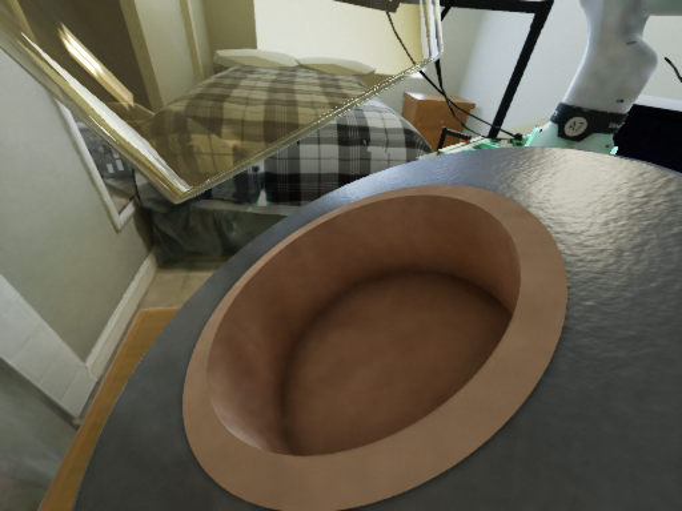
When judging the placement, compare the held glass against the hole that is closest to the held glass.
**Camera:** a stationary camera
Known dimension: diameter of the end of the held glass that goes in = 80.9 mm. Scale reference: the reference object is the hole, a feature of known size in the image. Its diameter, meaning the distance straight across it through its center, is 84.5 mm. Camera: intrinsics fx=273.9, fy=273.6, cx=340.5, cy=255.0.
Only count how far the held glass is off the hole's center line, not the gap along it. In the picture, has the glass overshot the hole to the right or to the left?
It has overshot to the right.

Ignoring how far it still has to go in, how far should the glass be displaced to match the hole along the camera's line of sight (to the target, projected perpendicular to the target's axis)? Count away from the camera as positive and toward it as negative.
-12.1 mm

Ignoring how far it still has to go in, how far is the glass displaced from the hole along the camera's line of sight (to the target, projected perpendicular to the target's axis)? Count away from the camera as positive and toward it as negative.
+12.1 mm

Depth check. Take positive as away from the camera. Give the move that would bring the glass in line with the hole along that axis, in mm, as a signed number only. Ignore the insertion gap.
-12.1

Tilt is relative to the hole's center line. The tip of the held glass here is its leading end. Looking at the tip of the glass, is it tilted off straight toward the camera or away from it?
Toward

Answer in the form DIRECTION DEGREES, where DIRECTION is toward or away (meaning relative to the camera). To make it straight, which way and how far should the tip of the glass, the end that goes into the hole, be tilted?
away 4.1

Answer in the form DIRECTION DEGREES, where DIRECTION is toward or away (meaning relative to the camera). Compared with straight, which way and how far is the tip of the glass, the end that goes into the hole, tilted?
toward 4.1
